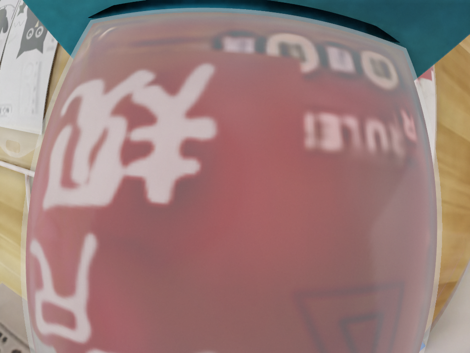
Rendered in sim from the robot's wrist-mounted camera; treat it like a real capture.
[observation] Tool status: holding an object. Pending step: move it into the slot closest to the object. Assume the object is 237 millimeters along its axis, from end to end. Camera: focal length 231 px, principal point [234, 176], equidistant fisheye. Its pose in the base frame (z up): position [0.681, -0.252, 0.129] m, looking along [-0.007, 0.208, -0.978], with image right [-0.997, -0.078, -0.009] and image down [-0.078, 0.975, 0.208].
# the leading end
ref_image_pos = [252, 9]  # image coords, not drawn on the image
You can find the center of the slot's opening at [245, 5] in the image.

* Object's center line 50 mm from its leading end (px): [238, 251]
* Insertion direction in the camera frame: [0.08, -0.98, 0.17]
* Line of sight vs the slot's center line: 38 deg
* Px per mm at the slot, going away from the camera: 3.1
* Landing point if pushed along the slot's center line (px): [252, 5]
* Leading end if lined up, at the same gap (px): [245, 9]
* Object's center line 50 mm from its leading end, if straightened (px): [235, 248]
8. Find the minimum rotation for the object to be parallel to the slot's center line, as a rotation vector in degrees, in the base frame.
[-3, 0, 0]
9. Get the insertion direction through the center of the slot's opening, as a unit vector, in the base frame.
[0.00, -0.93, -0.37]
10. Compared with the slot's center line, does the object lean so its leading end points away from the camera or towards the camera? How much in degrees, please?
Away, 3 deg
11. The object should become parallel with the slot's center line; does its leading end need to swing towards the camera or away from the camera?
Towards
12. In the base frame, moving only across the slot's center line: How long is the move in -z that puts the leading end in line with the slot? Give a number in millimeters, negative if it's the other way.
+0.2
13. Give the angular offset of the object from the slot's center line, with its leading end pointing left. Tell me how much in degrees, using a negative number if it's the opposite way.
0
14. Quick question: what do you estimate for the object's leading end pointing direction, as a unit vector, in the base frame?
[0.01, -0.91, -0.42]
